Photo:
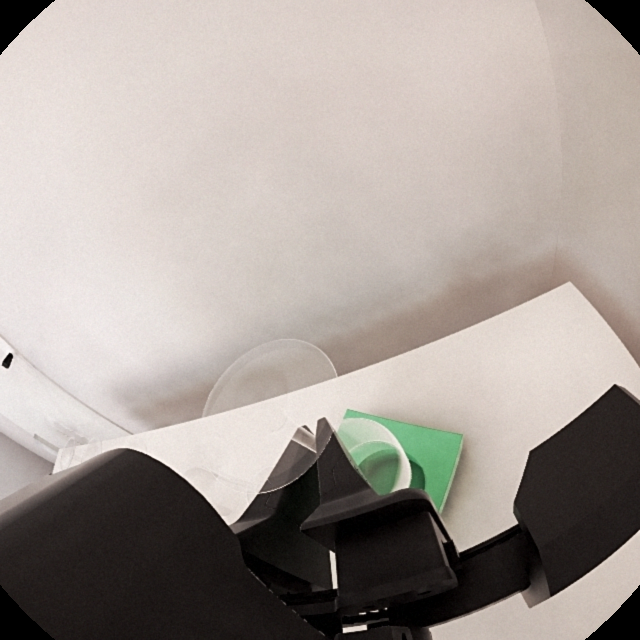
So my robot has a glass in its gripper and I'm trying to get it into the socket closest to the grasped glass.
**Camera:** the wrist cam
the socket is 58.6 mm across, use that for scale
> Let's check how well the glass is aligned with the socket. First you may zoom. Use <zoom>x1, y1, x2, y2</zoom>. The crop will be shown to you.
<zoom>210, 320, 450, 560</zoom>
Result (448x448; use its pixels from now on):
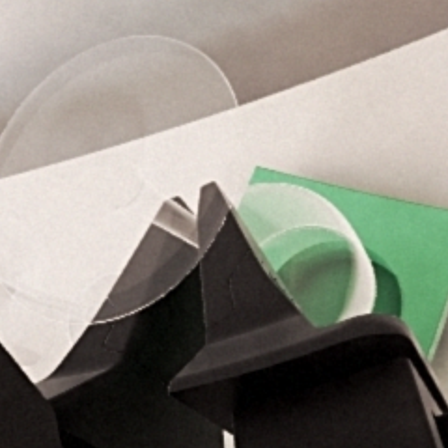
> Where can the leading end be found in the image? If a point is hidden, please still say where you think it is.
(305, 293)
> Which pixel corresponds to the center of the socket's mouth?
(330, 307)
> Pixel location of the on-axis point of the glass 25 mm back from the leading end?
(285, 282)
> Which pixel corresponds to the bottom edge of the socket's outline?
(335, 374)
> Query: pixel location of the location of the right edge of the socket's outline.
(401, 294)
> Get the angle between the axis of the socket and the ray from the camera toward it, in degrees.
15
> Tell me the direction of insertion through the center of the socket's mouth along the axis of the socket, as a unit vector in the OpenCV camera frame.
[0.41, 0.62, 0.66]
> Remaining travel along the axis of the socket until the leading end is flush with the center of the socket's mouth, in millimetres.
Unclear from nearly end-on: about 20 to 44 mm. A side view would help.
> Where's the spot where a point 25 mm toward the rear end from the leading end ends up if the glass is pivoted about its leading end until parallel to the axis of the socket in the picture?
(285, 281)
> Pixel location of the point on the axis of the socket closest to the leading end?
(316, 298)
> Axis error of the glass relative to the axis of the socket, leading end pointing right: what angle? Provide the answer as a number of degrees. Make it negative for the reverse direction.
1
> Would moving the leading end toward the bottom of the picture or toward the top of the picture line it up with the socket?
down
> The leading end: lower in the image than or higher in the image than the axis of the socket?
higher
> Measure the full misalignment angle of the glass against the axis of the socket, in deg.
1
